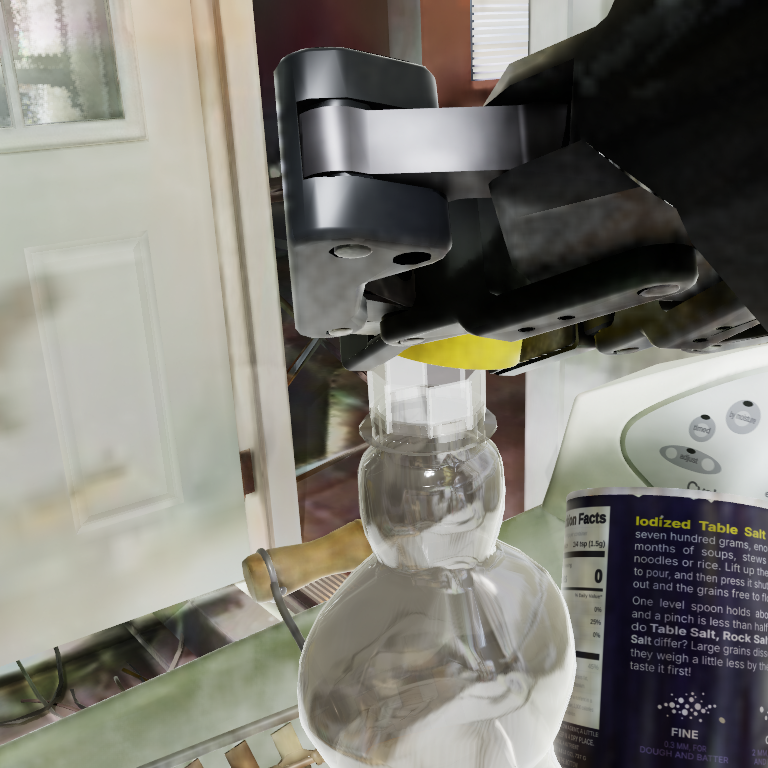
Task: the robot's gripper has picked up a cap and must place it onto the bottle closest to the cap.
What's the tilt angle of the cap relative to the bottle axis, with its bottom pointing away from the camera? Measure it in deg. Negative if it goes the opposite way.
-6

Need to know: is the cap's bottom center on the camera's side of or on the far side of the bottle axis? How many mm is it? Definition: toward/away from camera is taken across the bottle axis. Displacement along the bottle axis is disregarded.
camera's side, 2.1 mm

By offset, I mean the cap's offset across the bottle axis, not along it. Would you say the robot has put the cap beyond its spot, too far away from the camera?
No

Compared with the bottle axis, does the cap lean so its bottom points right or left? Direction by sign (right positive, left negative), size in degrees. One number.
-9

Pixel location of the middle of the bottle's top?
(425, 367)

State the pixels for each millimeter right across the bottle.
4.0

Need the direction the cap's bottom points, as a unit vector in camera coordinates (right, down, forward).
[-0.12, 0.96, 0.25]

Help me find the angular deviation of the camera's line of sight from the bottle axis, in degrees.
70°

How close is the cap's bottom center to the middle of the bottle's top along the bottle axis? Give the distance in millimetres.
4.8 mm

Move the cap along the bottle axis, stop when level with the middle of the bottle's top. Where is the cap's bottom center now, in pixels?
(448, 370)
